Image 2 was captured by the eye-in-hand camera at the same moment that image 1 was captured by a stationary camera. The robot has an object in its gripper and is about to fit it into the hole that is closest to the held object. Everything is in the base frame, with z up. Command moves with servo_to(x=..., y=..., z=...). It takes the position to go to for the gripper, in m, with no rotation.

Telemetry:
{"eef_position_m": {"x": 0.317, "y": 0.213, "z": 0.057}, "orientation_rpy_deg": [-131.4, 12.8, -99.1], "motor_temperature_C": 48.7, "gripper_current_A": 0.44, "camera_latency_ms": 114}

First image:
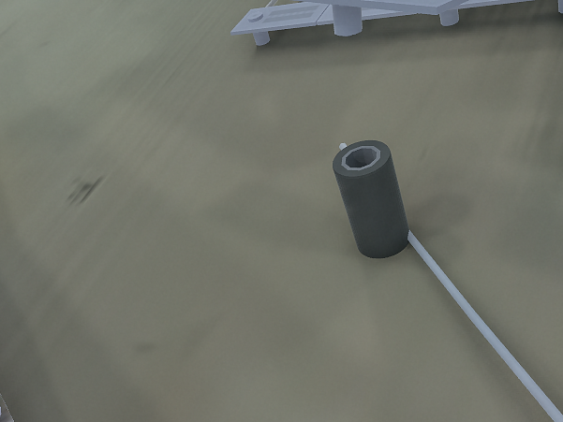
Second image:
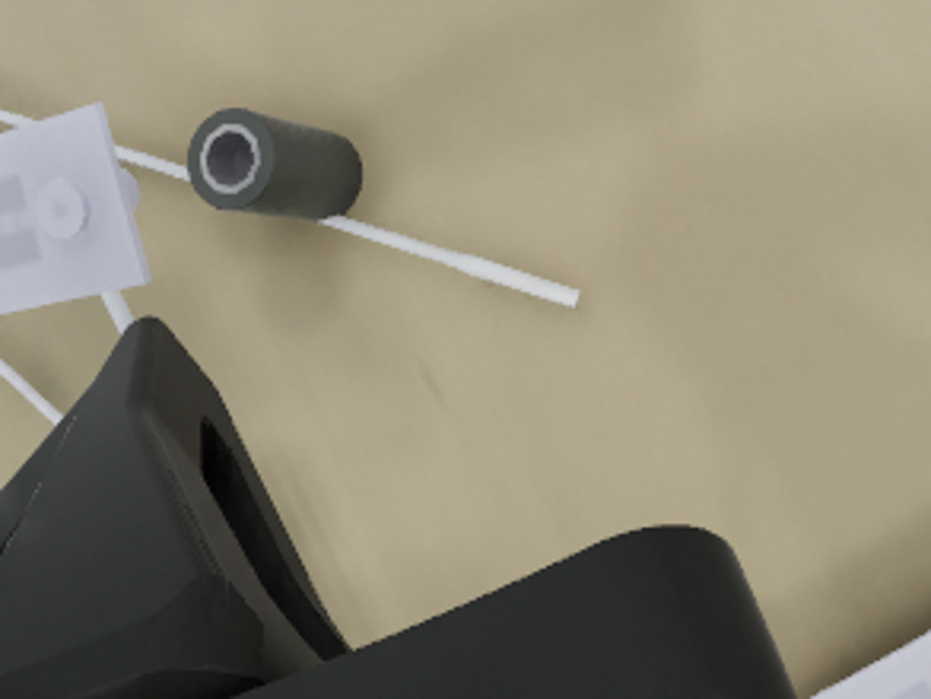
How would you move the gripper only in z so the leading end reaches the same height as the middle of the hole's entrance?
servo_to(x=0.317, y=0.213, z=0.027)

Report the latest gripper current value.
0.44 A
